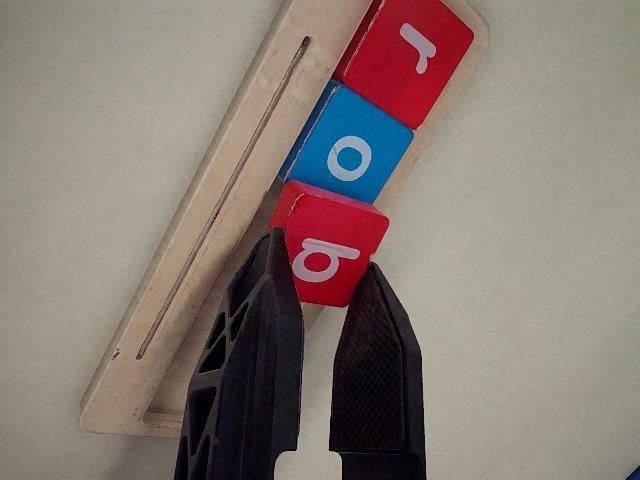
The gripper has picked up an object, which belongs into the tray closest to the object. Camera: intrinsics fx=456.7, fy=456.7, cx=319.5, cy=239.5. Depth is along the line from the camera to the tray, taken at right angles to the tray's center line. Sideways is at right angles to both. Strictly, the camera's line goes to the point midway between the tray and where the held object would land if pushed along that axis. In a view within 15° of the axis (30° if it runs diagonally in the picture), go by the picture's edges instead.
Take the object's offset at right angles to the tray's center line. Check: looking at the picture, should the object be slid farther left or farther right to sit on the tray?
Farther left
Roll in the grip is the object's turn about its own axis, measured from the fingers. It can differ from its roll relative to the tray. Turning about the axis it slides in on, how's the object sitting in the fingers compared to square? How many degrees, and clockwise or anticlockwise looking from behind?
6.8 degrees anticlockwise
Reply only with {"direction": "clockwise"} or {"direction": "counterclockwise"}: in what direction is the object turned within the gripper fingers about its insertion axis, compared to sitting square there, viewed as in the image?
{"direction": "counterclockwise"}
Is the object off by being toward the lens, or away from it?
Toward the lens, 24.0 mm.
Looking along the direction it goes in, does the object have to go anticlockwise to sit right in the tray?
No
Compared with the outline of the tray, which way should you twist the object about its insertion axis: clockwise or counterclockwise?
Twist it clockwise.
